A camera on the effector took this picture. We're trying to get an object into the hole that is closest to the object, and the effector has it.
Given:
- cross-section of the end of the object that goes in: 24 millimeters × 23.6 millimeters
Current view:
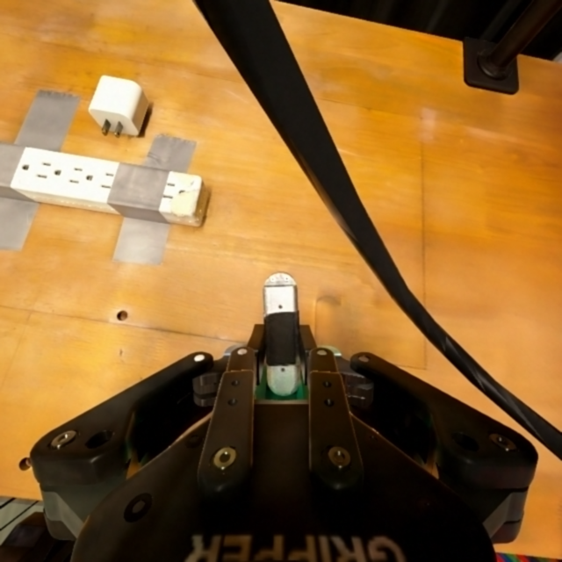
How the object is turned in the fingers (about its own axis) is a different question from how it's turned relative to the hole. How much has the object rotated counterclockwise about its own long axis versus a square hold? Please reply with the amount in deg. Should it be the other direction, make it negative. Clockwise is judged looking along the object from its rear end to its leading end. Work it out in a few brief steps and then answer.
Across its leading end, its midline runs from [276, 387] to [291, 387]
Square in the fingers, that would run from [276, 387] to [291, 387]
So it's rolled about 0°
=> 0
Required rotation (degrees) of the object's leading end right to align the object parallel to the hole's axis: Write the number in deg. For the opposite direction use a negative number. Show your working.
Leading end at [284, 387]
50 mm back along its center line: [281, 323]
If it were straight, that would be at [297, 331]
The difference has a component of 17.3 px left
At about 1.43 px/mm, that's 17.3 / 1.43 = 12.1 mm
Its rear end leans asin(12.1 / 50) = 14° that way, so its leading end points right
=> -14
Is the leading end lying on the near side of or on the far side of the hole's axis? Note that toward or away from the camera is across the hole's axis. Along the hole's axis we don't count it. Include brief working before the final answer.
Leading end at [284, 387], hole at [284, 388]
Gap along the axis ≈ 3.7 mm
Pushed straight in, it lands at [283, 391]
Its miss has a component of 2.8 px to the near side
Scale that way ≈ 1.03 px/mm
Offset = 2.8 / 1.03 = 2.7 mm
=> near side
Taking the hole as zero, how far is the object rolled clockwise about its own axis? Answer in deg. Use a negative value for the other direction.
1
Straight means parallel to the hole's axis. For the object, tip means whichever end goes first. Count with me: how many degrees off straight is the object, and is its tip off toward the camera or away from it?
10 degrees, toward the camera.
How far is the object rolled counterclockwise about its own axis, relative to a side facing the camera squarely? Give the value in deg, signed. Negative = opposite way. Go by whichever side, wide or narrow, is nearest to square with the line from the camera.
-1
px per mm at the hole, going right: 1.3
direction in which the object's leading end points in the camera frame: [0.04, 0.99, 0.14]
